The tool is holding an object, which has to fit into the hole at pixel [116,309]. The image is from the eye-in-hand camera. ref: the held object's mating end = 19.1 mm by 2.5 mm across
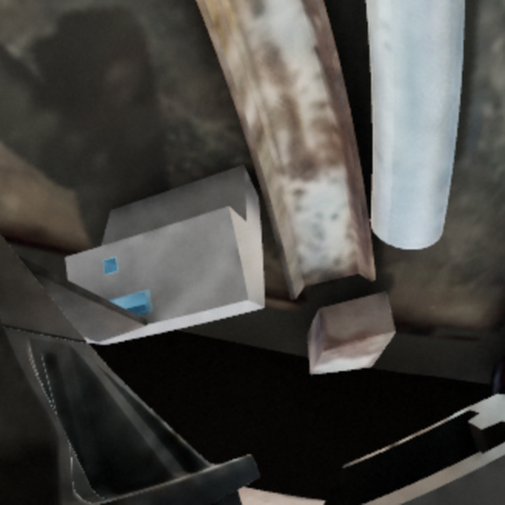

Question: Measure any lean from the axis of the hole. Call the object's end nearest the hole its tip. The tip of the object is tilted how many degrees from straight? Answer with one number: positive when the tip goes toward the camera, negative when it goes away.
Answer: +3.7°

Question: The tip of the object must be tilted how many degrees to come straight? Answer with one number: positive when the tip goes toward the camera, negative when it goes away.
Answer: -3.7°

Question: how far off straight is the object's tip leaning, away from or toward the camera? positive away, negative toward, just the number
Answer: -3.7°

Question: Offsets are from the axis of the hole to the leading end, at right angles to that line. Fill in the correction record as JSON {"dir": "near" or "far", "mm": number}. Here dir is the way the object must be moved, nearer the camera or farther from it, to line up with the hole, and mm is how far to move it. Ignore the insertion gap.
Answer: {"dir": "far", "mm": 5.9}

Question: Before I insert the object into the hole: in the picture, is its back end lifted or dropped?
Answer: Lifted

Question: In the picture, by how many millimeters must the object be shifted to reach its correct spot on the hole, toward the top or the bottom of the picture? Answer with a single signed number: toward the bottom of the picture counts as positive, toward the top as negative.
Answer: -7.3 mm

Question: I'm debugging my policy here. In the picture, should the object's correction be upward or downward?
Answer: Upward

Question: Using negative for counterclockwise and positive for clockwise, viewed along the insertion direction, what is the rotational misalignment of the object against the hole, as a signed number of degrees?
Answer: -8.5°

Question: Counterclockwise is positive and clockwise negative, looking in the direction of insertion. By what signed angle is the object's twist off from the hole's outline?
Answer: +8.5°
